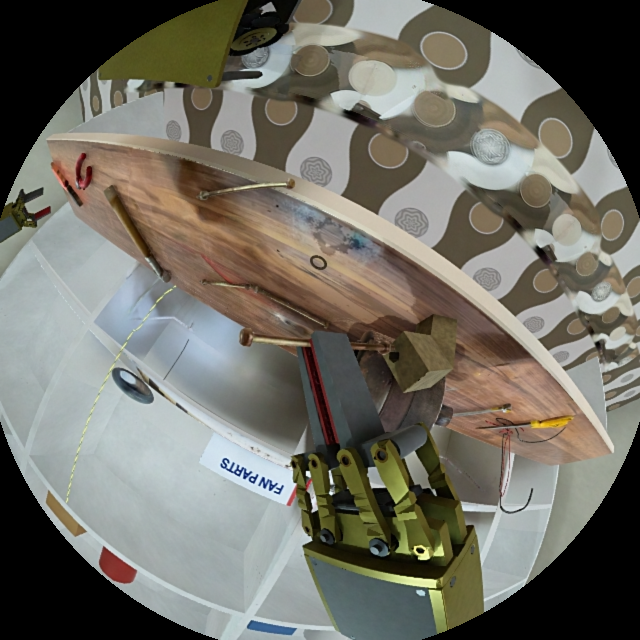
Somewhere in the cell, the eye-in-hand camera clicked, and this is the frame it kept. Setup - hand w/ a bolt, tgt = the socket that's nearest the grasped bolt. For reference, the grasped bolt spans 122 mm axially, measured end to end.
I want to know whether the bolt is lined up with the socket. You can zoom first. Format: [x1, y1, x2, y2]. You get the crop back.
[340, 300, 440, 400]
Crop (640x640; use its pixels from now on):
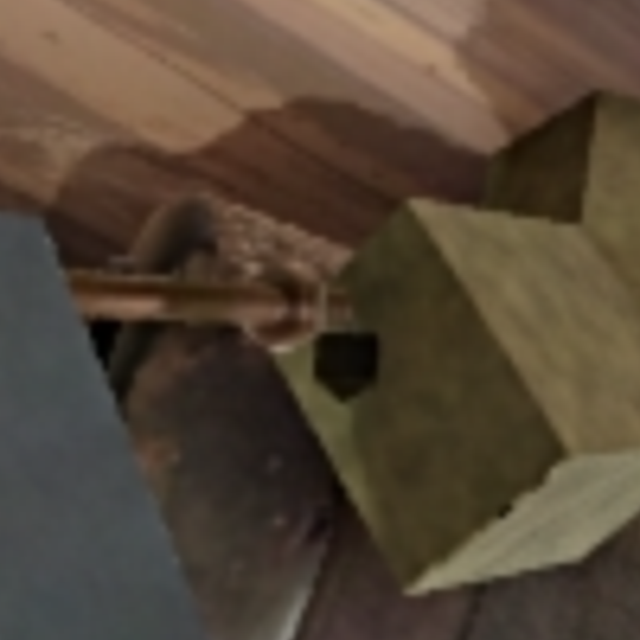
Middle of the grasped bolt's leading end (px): [338, 308]
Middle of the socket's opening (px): [345, 357]
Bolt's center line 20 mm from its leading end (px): [245, 303]
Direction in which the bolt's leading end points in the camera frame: [0.77, 0.12, 0.63]
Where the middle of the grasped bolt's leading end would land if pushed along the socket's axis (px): [349, 309]
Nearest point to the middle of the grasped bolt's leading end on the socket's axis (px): [335, 357]
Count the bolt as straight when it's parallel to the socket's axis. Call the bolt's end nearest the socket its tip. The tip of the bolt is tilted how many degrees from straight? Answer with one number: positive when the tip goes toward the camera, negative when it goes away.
-5°
